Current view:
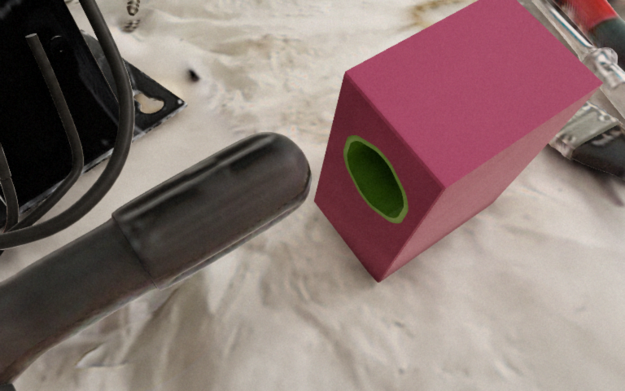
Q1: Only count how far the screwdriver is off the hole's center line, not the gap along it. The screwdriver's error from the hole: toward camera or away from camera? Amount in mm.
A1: Toward camera, 8.7 mm.
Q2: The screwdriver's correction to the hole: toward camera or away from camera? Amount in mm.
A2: Away from camera, 8.7 mm.
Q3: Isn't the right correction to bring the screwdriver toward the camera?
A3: No
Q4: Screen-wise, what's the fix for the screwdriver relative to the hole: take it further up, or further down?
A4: Take it further down on the screen.
